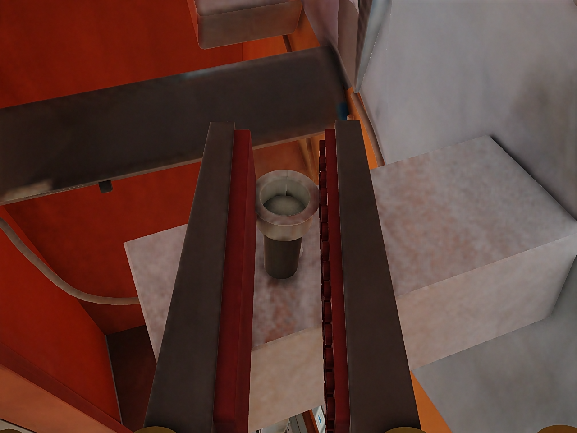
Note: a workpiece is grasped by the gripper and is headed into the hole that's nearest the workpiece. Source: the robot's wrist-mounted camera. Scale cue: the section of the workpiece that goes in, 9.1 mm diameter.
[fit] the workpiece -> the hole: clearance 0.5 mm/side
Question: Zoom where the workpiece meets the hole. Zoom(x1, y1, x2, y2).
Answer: zoom(190, 150, 380, 340)
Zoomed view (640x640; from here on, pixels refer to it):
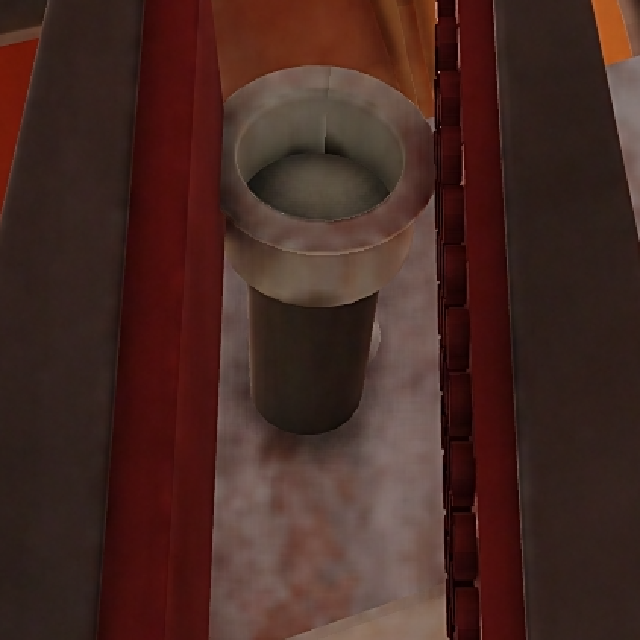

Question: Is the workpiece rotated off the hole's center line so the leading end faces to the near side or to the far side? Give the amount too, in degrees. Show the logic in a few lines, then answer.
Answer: Leading end at [306, 391]
20 mm back along its center line: [316, 224]
If it were straight, that would be at [292, 196]
The difference has a component of 27.2 px to the near side
At about 10.68 px/mm, that's 27.2 / 10.68 = 2.5 mm
Its tail end leans asin(2.5 / 20) = 7° that way, so its leading end points to the far side
=> far side, 7°

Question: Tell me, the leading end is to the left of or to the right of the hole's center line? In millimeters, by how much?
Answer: left, 0.8 mm

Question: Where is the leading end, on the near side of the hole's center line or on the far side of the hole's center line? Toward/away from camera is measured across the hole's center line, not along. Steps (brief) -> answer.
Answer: Leading end at [306, 391], hole at [313, 336]
Gap along the axis ≈ 1.6 mm
Pushed straight in, it lands at [307, 405]
Its miss has a component of 69.0 px to the near side
Scale that way ≈ 10.13 px/mm
Offset = 69.0 / 10.13 = 6.8 mm
=> near side

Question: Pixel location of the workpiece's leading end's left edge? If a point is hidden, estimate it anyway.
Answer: [249, 393]

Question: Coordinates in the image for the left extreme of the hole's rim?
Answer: [245, 340]

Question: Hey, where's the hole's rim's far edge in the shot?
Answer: [309, 287]

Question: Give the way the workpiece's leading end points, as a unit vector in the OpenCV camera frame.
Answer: [-0.04, 0.61, 0.79]

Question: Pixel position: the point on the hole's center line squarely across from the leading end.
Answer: [312, 321]
